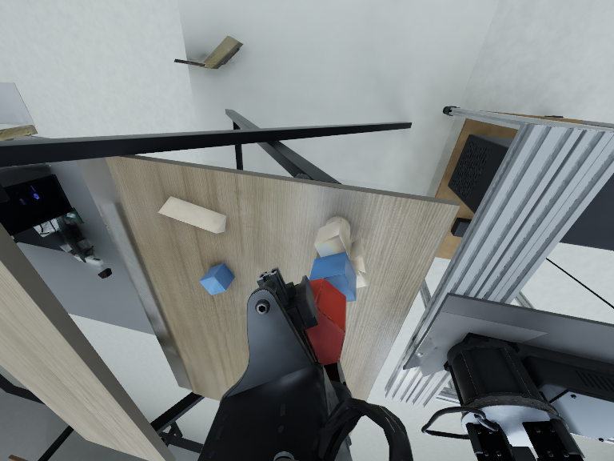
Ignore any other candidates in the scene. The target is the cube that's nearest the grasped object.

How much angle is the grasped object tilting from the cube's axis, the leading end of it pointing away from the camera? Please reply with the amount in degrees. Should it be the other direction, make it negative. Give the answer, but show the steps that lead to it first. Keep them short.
If it were straight, the grasped object would be seen about 49° from end-on
It's seen about 31° from end-on
Its tail end leans 49 - 31 = 18° nearer to the camera, so its leading end points further from the camera
Final answer: 18

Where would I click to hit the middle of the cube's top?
[332, 290]

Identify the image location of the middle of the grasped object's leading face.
[318, 304]

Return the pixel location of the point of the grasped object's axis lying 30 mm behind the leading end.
[311, 328]

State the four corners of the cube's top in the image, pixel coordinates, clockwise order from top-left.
[307, 280], [344, 273], [356, 301], [321, 306]

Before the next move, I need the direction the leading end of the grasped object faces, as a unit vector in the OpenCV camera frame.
[0.18, -0.21, 0.96]

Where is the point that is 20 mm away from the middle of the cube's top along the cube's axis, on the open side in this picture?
[329, 310]

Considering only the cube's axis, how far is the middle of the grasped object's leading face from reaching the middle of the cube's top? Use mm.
16.7 mm

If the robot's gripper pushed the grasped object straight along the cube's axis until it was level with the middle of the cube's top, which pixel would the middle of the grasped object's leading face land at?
[321, 288]

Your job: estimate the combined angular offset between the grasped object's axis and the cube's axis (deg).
18°
